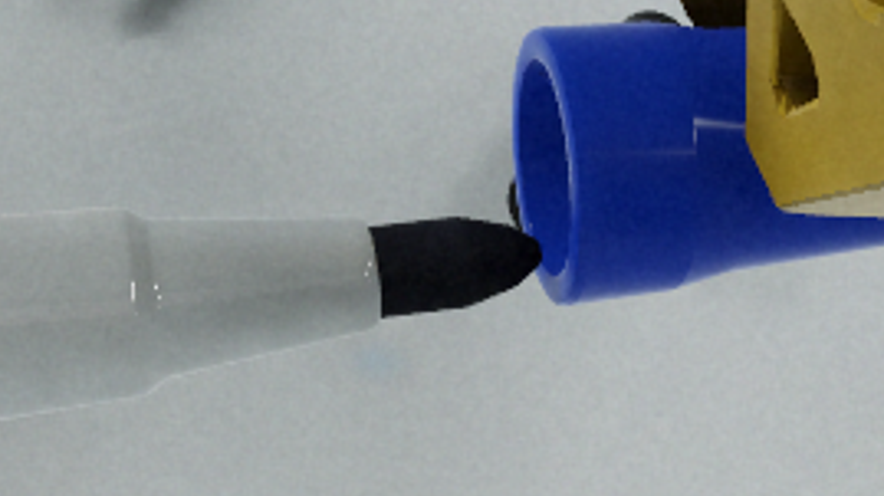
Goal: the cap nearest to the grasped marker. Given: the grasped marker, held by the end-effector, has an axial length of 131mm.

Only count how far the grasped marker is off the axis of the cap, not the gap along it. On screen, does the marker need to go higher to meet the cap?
Yes
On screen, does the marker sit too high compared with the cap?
No
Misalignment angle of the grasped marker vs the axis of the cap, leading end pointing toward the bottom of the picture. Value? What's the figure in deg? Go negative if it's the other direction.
-1
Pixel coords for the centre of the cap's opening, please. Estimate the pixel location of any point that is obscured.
x=541, y=168
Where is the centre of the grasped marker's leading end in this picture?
x=540, y=252
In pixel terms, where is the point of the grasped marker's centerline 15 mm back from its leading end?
x=239, y=288
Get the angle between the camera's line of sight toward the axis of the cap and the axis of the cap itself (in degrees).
77
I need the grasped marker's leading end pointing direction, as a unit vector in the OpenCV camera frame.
[0.97, -0.13, 0.20]
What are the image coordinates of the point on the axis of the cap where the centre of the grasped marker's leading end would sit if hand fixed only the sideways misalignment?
x=532, y=169
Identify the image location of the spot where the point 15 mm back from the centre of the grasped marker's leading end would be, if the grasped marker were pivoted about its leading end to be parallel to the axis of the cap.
x=239, y=285
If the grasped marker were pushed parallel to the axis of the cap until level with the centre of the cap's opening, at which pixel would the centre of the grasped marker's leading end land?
x=549, y=251
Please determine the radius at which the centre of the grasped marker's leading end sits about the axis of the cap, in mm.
4.1
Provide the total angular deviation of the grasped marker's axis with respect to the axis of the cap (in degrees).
1
